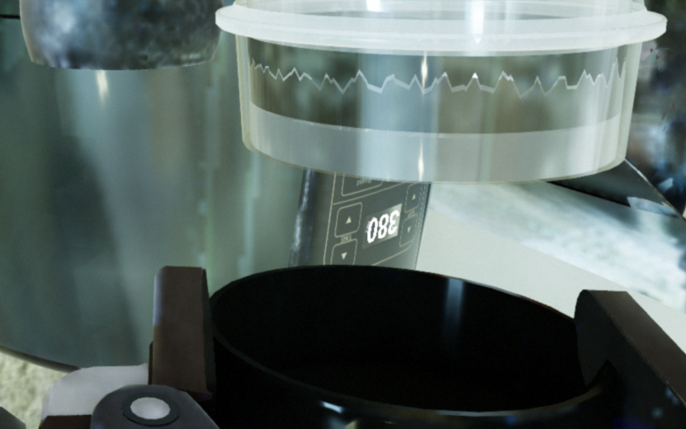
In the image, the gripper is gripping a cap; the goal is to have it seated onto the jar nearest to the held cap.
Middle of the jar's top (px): (427, 142)
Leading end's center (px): (403, 327)
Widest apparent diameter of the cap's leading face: 424 px
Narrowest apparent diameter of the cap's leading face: 143 px
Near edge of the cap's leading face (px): (399, 411)
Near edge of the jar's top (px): (428, 184)
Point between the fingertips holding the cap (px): (385, 330)
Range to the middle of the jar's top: 15.6 cm
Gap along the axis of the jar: 25 mm
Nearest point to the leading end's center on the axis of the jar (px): (421, 326)
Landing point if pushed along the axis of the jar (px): (409, 142)
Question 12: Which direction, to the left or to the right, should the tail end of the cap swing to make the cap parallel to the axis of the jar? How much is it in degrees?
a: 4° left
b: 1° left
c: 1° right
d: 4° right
d
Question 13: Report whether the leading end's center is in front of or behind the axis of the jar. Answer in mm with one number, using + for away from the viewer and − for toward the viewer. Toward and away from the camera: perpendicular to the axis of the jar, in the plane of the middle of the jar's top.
-1
